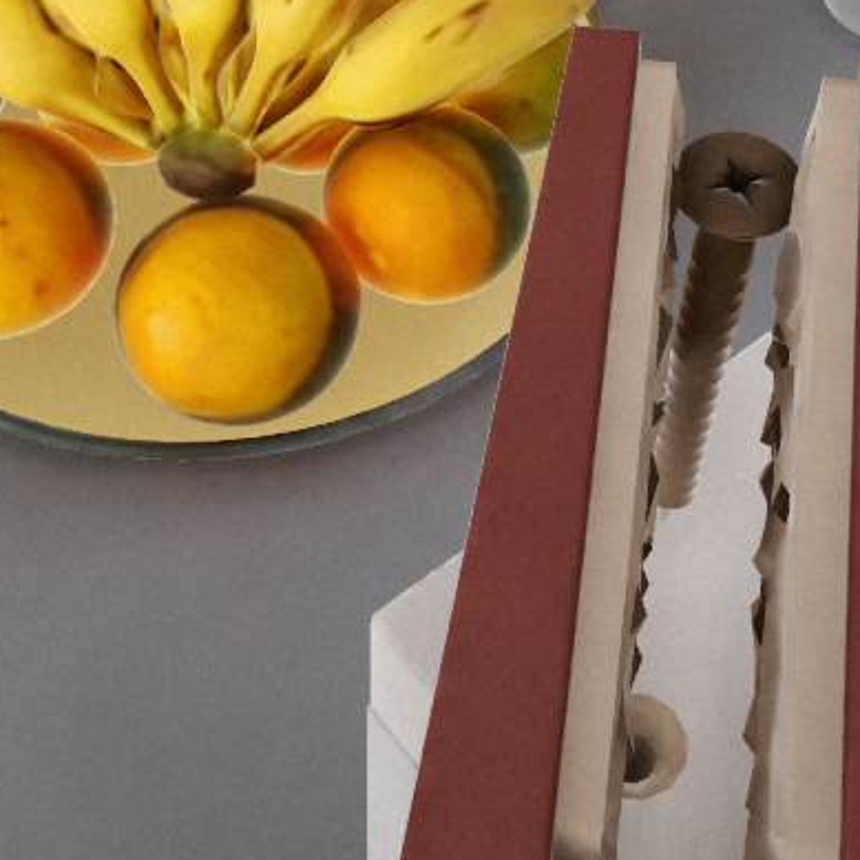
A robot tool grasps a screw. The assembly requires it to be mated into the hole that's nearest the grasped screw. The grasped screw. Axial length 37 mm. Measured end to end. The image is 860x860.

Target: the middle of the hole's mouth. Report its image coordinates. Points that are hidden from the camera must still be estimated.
[633, 745]

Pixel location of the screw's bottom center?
[661, 522]

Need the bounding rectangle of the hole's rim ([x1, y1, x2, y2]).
[588, 701, 679, 790]

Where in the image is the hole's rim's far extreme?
[643, 701]

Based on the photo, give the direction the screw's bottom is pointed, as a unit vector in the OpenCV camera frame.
[-0.11, 0.69, 0.72]

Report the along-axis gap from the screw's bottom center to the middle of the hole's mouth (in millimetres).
15

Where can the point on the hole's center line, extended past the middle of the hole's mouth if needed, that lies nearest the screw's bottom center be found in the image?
[657, 648]

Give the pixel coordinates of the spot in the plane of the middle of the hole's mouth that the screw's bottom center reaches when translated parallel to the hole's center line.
[639, 624]

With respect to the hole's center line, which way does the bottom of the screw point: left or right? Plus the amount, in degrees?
0 degrees

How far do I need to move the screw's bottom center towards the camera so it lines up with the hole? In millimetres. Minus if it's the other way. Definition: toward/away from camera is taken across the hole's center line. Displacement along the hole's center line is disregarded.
9

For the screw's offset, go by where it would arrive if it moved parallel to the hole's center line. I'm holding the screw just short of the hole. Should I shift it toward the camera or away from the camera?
I should shift it toward the camera.
